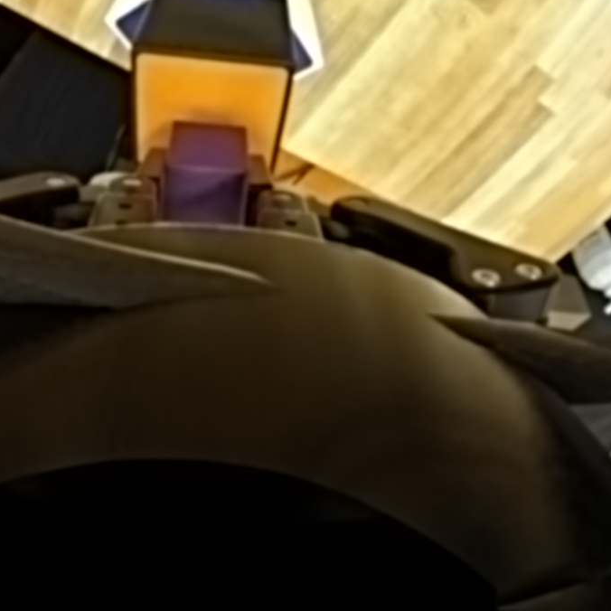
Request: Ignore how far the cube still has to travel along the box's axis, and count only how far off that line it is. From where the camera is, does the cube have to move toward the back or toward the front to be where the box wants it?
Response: front

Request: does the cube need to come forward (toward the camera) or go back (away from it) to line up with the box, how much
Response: forward, 9.0 mm

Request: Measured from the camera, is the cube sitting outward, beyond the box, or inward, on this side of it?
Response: Outward

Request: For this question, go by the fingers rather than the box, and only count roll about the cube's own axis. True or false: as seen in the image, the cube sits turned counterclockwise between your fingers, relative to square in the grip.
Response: False

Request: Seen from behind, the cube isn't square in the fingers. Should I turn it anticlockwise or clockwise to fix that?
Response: anticlockwise

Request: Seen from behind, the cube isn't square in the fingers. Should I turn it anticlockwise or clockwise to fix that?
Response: anticlockwise

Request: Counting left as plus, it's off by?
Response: -1.1 mm

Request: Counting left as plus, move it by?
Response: 1.1 mm

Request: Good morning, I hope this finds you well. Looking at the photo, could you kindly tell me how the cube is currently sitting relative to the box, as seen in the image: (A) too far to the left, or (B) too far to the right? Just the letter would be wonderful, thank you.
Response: B

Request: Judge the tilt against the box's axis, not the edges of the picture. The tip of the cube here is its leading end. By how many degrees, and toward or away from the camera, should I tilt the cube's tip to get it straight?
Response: 6 degrees, toward the camera.

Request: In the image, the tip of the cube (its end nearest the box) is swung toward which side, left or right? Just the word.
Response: left

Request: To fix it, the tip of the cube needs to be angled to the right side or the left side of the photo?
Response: It needs to be angled to the right side.

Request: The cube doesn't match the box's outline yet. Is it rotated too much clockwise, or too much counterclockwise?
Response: It's rotated too much clockwise.

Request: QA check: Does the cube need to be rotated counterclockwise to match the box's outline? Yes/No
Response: Yes

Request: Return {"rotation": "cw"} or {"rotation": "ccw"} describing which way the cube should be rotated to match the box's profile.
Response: {"rotation": "ccw"}
